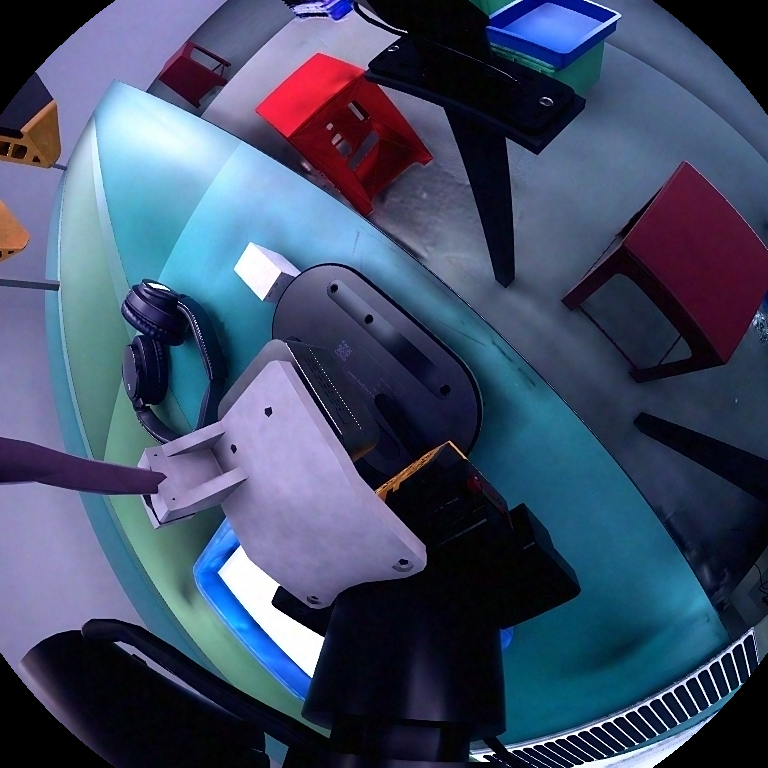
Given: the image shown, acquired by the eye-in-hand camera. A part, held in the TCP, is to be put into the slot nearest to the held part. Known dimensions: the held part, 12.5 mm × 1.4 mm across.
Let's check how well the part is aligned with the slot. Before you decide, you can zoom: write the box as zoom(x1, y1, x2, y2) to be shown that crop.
zoom(250, 260, 460, 470)
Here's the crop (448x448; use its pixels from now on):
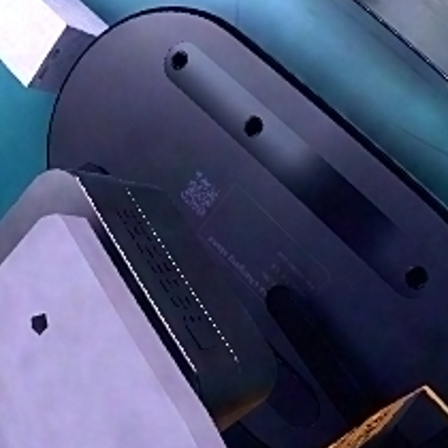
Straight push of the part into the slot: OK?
Not yet. Tilt the part's back end 9° to the right and 3° nearer to the camera, pivoting on its leading end. Turn it 28° clockwise, as seen from its back end. Then guide it straight in.
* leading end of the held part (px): [270, 288]
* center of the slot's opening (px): [48, 65]
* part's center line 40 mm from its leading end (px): [351, 402]
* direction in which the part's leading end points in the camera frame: [-0.57, -0.79, 0.22]
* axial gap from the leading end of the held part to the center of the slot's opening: 115.9 mm
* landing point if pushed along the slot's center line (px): [49, 63]
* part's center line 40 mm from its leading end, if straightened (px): [368, 387]
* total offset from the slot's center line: 0.5 mm
